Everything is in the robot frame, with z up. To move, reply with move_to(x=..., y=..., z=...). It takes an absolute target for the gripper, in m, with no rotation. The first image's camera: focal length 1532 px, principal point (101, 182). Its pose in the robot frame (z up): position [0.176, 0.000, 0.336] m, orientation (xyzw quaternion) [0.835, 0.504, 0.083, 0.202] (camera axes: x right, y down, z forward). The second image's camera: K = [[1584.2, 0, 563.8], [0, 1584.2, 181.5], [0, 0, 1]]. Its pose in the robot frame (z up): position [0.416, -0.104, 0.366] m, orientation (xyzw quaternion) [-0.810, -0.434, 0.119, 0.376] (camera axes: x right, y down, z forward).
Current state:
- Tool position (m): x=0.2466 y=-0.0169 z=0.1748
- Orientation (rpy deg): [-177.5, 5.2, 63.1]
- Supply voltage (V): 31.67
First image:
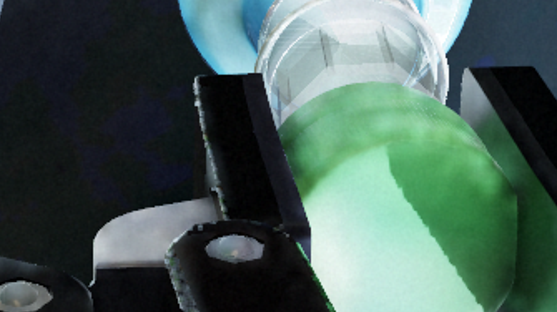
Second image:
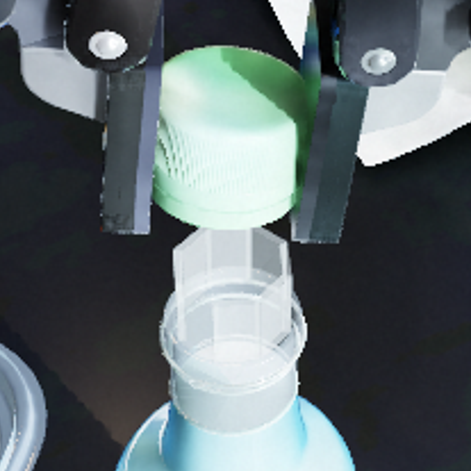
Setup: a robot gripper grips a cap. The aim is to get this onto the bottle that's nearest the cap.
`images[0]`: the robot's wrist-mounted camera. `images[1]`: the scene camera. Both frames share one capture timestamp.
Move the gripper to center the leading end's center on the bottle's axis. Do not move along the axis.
move_to(x=0.2486, y=-0.0165, z=0.1748)
